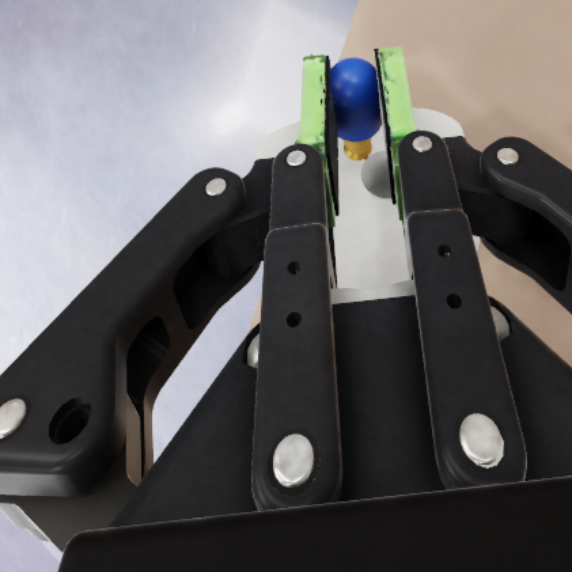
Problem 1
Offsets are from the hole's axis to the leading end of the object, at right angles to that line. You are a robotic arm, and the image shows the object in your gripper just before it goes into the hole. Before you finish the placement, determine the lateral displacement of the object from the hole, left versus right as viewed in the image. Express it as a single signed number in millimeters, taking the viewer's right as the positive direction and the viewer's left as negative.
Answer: -10.4 mm
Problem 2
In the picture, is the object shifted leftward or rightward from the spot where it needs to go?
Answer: It's shifted leftward.
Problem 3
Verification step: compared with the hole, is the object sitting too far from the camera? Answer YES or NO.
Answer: NO
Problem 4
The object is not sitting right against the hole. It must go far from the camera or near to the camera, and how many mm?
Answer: Far from the camera, by 2.5 mm.
